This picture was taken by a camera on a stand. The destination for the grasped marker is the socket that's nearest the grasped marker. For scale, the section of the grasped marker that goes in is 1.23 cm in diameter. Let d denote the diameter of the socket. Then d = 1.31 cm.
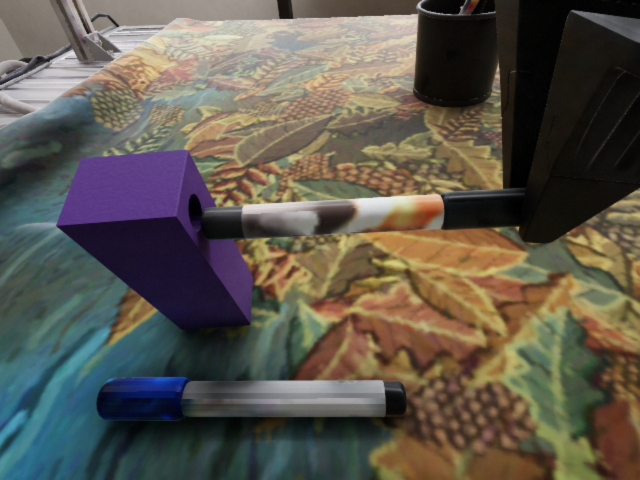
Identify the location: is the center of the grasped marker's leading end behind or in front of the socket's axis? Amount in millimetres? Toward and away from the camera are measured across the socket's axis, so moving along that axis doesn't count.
Behind, 4.0 mm
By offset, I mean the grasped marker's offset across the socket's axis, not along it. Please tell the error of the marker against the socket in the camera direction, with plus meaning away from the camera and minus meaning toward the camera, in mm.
+4.0 mm
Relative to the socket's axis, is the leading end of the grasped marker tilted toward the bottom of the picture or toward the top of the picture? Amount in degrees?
Up, 1°
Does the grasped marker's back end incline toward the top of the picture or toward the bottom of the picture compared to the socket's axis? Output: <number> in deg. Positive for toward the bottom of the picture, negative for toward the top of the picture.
+1
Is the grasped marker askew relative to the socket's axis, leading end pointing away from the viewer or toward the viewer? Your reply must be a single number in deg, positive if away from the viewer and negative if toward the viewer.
0
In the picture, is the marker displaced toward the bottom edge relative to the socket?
Yes
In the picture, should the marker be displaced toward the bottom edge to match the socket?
No
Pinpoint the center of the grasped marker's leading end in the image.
[204, 224]
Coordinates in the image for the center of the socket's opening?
[195, 212]
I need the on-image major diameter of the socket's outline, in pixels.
38 px
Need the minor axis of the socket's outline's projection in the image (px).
13 px
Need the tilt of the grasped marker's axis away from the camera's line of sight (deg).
71°
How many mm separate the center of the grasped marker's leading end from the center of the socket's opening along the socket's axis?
1.3 mm
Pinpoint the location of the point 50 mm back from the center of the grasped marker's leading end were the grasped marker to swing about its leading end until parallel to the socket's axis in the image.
[342, 213]
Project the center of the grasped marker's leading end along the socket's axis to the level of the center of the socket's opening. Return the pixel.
[200, 224]
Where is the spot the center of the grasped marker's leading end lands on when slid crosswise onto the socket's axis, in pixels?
[199, 212]
